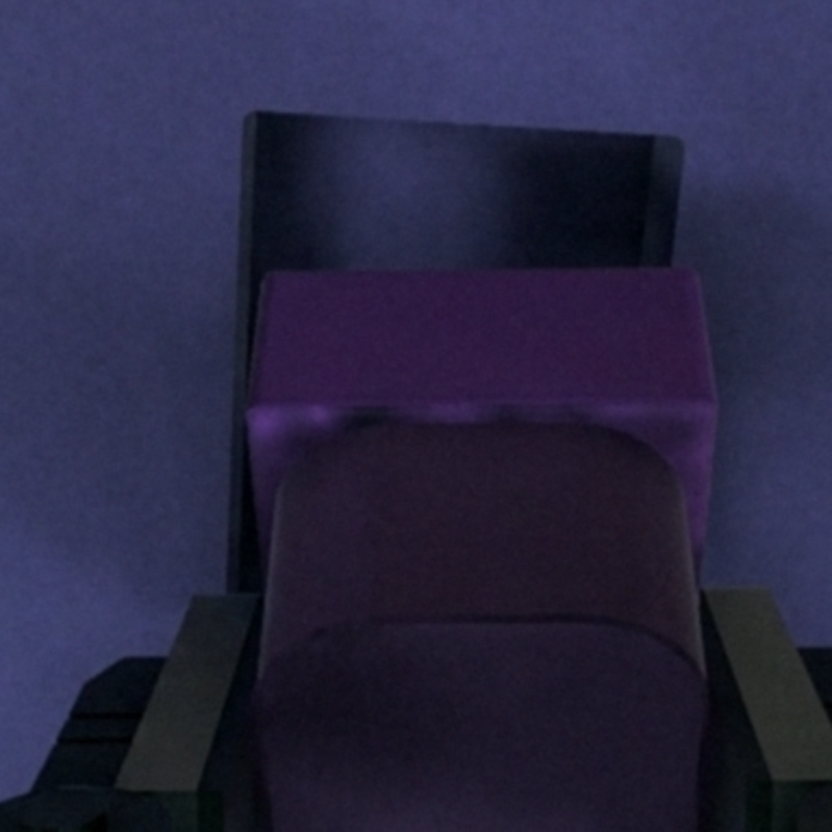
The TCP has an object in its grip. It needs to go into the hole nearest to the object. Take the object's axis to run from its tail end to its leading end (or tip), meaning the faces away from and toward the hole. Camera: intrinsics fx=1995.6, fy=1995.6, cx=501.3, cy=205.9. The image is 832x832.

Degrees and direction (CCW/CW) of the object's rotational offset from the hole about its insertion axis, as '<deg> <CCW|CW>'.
5 CCW

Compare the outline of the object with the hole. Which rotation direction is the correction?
Clockwise

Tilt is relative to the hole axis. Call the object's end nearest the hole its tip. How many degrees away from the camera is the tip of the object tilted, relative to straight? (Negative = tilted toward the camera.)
-18°

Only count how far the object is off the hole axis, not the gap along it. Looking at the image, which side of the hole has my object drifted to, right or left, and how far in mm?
Right, 3.4 mm

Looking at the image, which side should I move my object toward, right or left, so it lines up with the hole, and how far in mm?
Left, 3.4 mm

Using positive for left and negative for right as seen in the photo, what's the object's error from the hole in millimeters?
-3.4 mm

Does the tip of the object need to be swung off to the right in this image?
No.
